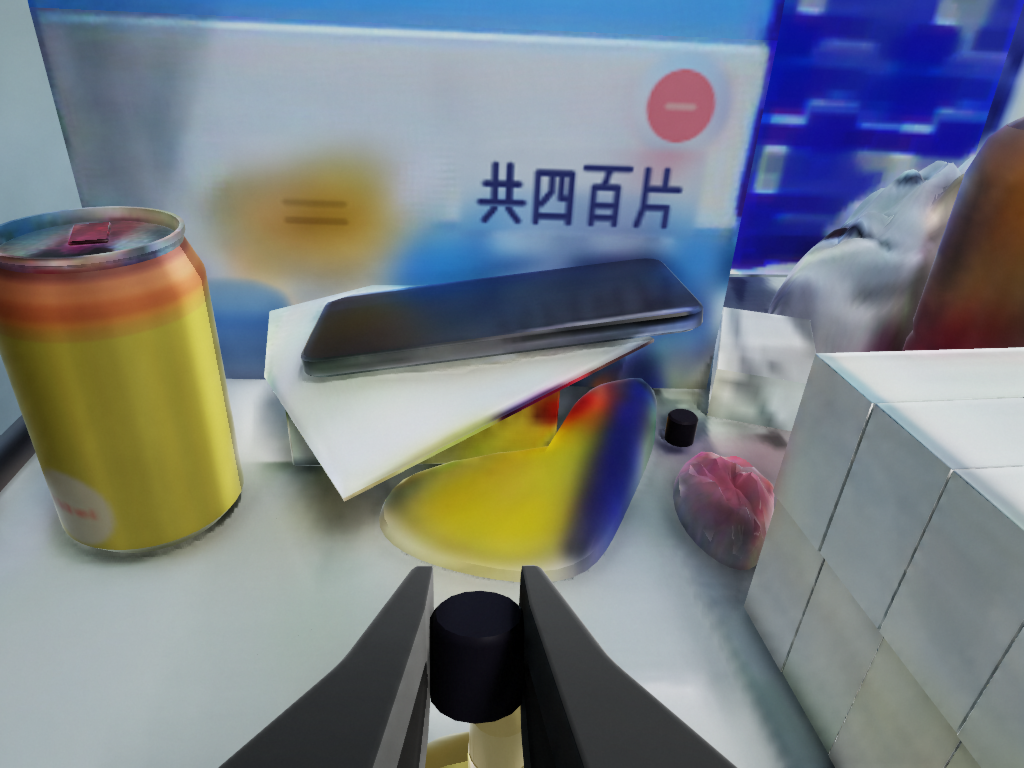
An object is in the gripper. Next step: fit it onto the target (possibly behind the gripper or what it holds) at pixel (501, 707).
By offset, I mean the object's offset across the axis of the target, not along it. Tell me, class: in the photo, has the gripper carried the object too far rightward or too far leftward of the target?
It has carried it too far leftward.
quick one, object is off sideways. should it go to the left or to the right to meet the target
to the right
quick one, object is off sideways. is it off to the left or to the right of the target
to the left
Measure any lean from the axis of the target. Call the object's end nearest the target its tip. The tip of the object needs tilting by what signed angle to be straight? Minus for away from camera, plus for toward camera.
-16°
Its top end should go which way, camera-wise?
Toward the camera.
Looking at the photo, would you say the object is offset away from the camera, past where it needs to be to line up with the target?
No
